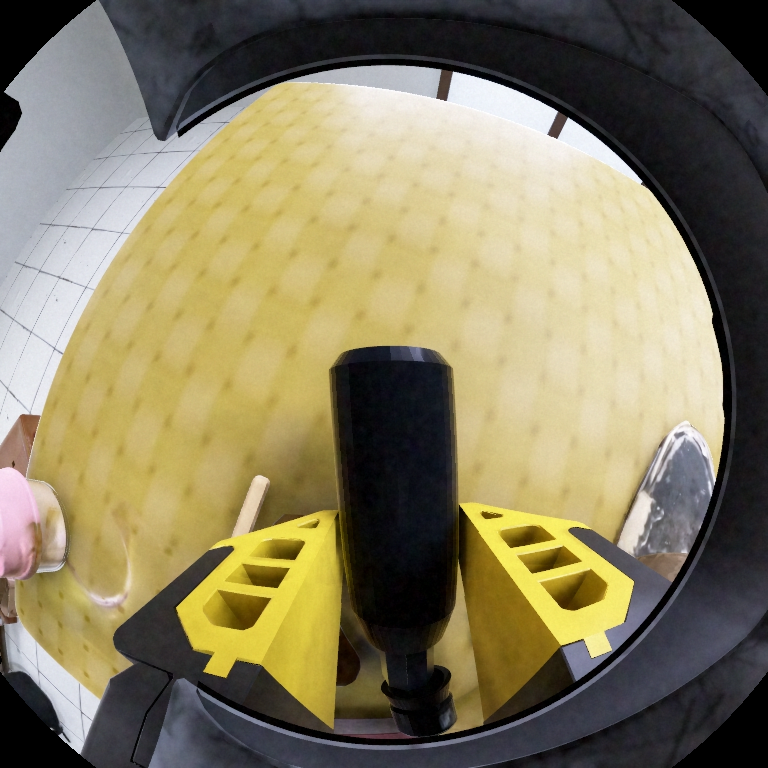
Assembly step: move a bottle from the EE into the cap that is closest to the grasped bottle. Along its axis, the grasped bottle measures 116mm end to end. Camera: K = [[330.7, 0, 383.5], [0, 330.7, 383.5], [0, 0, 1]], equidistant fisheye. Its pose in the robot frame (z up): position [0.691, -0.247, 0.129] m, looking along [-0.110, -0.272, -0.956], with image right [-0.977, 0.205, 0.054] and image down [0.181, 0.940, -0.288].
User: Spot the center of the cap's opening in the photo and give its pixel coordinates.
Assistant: [416, 681]

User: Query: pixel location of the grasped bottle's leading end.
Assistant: [407, 673]

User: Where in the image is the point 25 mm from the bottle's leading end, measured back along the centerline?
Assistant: [406, 628]

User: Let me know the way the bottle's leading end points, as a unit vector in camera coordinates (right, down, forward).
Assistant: [0.06, 1.00, -0.03]

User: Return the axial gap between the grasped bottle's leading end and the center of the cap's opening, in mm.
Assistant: 4

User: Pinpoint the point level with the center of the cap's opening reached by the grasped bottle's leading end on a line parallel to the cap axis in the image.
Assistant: [409, 680]

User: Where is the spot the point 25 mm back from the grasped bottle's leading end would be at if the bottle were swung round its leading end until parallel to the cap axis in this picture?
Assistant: [394, 620]

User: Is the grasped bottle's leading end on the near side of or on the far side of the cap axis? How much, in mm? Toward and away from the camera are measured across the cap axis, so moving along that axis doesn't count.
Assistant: 2 mm to the far side

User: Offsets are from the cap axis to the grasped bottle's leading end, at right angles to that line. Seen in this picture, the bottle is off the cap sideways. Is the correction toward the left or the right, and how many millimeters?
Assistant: Toward the right, 2 mm

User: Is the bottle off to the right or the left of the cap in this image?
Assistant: The left

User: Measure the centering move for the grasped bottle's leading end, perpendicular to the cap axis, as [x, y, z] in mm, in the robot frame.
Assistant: [-2.2, 0.0, 1.9]

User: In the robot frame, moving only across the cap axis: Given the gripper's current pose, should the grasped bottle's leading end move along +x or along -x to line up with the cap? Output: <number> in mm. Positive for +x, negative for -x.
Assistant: -2

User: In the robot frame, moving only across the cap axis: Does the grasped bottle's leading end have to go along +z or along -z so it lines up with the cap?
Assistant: +z

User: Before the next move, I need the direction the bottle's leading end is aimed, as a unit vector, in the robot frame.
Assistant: [0.13, 0.96, -0.25]

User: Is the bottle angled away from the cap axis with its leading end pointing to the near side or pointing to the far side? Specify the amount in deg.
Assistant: 14° to the far side
